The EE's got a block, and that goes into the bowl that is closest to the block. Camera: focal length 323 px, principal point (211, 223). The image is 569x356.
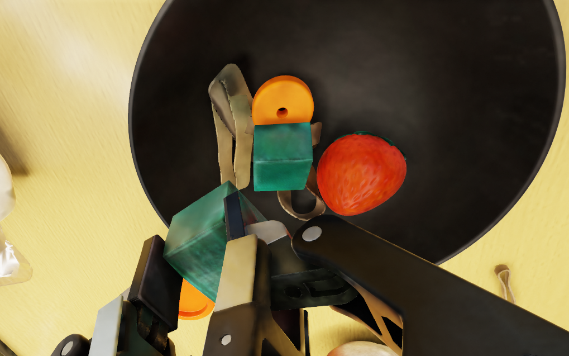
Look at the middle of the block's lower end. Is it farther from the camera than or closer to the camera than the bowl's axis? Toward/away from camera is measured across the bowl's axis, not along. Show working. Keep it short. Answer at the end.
Leading end at (225, 223), bowl at (309, 165)
Gap along the axis ≈ 10.5 mm
Pushed straight in, it lands at (228, 211)
Its miss has a component of 54.8 px farther from the camera
Scale that way ≈ 1.77 px/mm
Offset = 54.8 / 1.77 = 31.0 mm
Final answer: Farther
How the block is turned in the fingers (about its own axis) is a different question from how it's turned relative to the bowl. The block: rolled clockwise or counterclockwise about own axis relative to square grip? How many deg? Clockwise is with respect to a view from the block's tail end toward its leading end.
9° counterclockwise
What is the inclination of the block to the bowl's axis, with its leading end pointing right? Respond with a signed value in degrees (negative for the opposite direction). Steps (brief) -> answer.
Leading end at (225, 223)
20 mm back along its center line: (223, 251)
If it were straight, that would be at (217, 250)
The difference has a component of 5.6 px right
At about 2.23 px/mm, that's 5.6 / 2.23 = 2.5 mm
Its tail end leans asin(2.5 / 20) = 7° that way, so its leading end points left
Final answer: -7
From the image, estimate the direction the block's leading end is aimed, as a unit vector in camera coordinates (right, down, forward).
[0.08, -0.63, 0.78]
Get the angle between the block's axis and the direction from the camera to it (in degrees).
39
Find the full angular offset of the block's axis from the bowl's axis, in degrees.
7
